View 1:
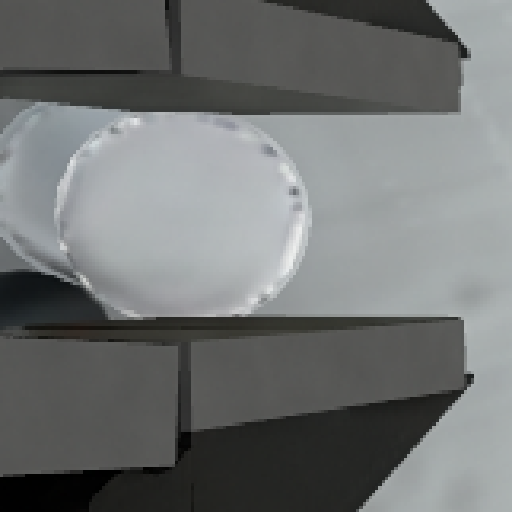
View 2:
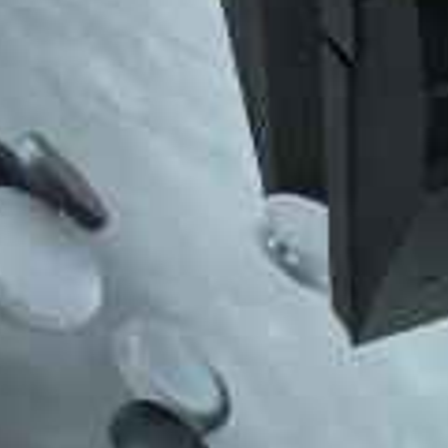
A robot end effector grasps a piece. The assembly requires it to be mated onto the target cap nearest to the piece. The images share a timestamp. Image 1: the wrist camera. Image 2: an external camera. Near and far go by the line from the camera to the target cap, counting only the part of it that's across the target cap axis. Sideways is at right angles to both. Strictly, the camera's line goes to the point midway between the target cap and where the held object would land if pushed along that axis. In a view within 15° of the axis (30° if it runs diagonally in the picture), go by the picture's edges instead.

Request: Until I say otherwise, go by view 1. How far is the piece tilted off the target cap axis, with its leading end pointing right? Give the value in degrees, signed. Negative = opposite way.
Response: 17

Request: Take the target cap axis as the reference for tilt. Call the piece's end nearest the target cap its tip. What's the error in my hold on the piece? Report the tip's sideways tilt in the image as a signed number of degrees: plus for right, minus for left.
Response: 17°

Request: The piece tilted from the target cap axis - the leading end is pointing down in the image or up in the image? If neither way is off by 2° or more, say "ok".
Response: down

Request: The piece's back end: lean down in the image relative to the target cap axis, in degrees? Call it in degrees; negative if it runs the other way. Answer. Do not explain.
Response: -6

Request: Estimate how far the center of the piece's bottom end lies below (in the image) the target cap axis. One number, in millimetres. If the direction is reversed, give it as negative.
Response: 0
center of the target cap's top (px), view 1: [106, 189]
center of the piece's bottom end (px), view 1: [188, 216]
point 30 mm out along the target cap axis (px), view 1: [189, 222]
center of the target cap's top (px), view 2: [181, 369]
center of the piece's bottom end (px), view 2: [317, 254]
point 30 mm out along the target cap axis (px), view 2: [336, 233]
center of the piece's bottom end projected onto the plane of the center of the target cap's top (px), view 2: [186, 370]
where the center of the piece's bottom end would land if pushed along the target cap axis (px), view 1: [116, 188]
